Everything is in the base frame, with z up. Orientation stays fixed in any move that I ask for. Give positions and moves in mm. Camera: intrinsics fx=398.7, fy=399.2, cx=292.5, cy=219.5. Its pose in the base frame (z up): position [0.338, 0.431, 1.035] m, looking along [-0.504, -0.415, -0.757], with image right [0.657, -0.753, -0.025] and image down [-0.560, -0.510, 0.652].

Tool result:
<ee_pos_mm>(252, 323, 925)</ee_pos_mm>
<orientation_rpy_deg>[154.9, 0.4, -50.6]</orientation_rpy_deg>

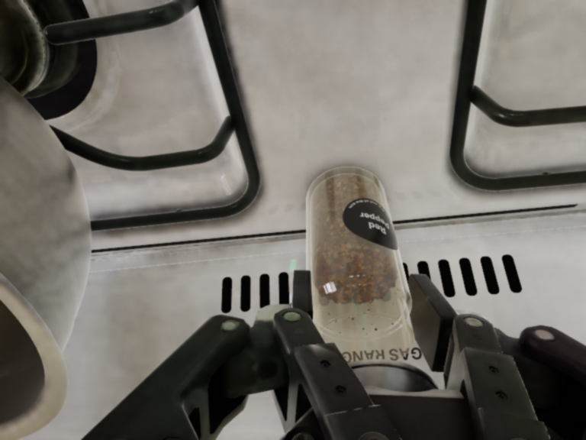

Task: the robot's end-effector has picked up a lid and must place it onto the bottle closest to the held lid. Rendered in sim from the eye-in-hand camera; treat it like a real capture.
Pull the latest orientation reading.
[154.9, 0.4, -50.6]
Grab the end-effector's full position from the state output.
(252, 323, 925)
